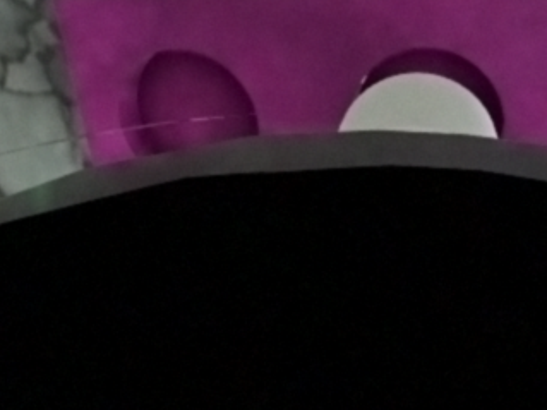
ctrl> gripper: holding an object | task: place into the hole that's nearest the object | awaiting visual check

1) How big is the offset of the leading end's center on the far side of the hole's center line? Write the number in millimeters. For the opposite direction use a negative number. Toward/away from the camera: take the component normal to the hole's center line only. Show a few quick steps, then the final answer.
Leading end at x=416, y=151, hole at x=426, y=125
Gap along the axis ≈ 17.2 mm
Pushed straight in, it lands at x=424, y=131
Its miss has a component of 6.1 px away from the camera
Scale that way ≈ 3.23 px/mm
Offset = 6.1 / 3.23 = 1.9 mm
Answer: 1.9
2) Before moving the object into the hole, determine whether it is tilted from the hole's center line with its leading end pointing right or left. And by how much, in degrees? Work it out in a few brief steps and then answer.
Leading end at x=416, y=151
10 mm back along its center line: x=416, y=165
If it were straight, that would be at x=412, y=165
The difference has a component of 3.7 px right
At about 3.83 px/mm, that's 3.7 / 3.83 = 1.0 mm
Its back end leans asin(1.0 / 10) = 6° that way, so its leading end points left
Answer: left, 6°
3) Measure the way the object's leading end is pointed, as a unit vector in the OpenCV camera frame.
[0.05, -0.44, 0.90]
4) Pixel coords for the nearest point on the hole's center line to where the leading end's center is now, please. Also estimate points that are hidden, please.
x=418, y=145
